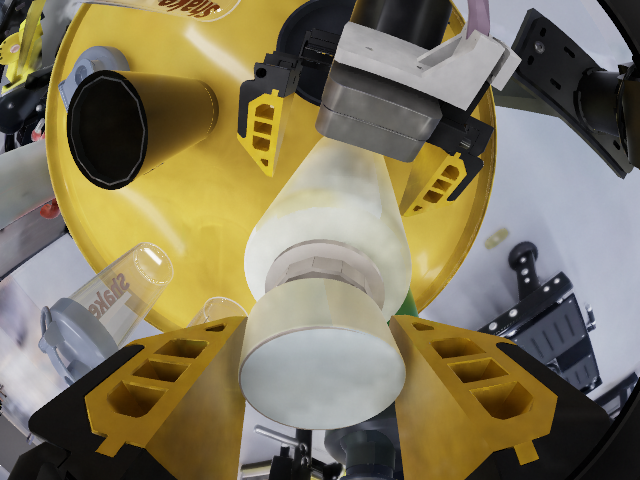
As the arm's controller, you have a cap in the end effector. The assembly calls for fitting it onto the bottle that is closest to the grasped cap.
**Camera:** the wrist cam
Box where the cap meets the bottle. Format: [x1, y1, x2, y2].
[210, 220, 430, 440]
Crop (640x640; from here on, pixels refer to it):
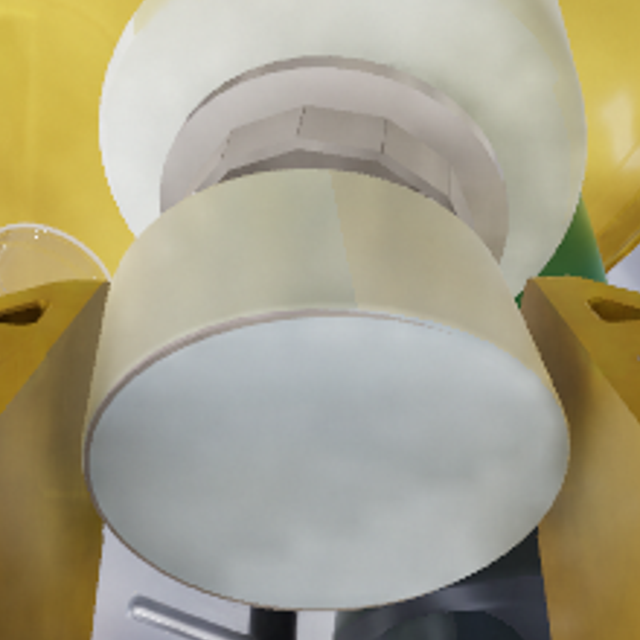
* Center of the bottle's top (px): (319, 267)
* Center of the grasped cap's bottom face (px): (307, 329)
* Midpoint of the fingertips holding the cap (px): (314, 318)
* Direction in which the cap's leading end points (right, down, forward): [-0.03, -0.39, 0.92]
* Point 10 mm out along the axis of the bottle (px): (307, 324)
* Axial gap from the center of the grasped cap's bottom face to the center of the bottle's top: 11.0 mm
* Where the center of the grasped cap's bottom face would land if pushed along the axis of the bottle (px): (319, 265)
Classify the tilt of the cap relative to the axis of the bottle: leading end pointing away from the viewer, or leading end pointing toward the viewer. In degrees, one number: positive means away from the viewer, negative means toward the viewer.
6
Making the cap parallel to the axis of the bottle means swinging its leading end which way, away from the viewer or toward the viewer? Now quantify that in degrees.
Toward, 6 degrees
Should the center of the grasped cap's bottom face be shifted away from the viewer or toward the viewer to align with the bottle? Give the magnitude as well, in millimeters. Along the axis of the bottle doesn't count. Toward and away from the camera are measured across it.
Away, 0.3 mm
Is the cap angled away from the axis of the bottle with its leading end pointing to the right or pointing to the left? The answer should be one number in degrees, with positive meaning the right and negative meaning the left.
-8
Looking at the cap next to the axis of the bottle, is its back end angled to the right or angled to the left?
Right
